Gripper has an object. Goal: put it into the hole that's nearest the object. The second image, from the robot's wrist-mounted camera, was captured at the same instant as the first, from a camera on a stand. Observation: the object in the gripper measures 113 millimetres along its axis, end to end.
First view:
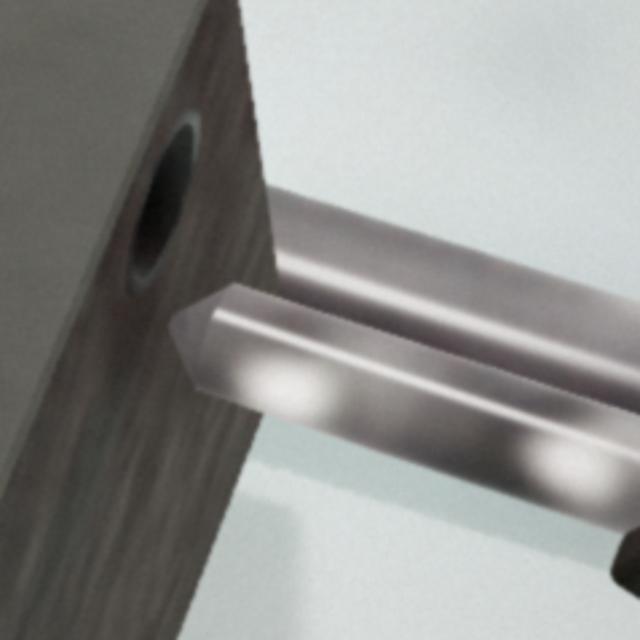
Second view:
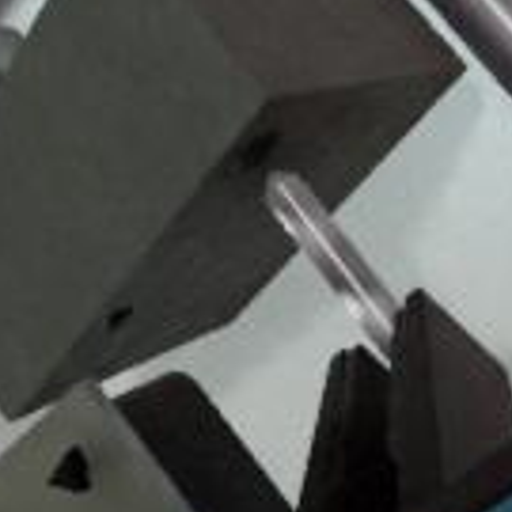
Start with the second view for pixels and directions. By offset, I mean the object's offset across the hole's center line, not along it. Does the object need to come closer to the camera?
Yes.
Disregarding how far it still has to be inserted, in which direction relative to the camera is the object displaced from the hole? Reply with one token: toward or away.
away
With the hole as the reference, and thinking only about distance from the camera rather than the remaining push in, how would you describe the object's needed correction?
Closer to the camera
